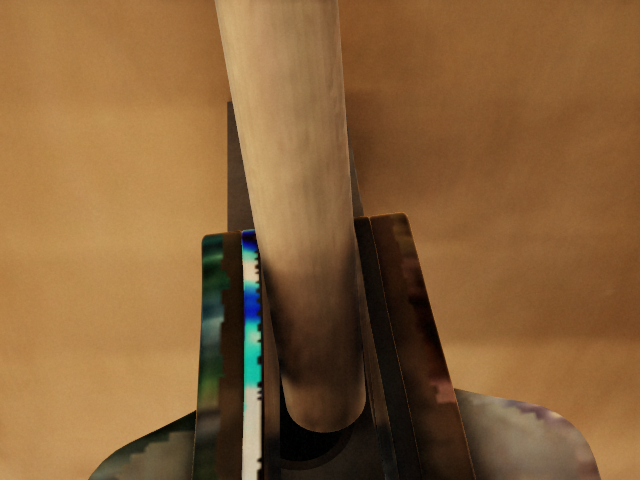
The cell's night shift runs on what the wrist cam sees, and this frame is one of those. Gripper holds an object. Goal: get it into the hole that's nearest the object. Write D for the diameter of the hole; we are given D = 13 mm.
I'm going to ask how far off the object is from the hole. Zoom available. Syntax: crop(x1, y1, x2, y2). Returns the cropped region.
crop(140, 120, 500, 480)
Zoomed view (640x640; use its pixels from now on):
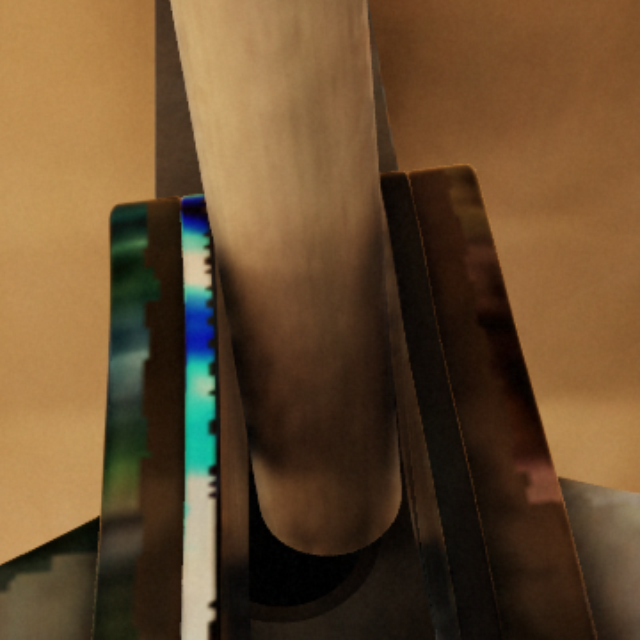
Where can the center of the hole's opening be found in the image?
(285, 531)
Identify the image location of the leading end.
(331, 501)
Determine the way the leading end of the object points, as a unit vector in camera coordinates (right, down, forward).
[0.08, 0.78, 0.62]
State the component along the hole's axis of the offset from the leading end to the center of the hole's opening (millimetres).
1 mm
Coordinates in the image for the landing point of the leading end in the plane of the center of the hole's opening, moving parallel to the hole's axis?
(331, 507)
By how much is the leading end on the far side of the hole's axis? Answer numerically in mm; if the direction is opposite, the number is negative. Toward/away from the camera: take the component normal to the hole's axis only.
1
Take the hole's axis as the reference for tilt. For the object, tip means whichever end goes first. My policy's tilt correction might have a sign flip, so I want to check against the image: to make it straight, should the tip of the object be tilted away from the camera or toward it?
The tip should be tilted away from the camera.
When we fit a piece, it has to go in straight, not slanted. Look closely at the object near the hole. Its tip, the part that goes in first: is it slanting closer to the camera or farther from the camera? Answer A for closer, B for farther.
A
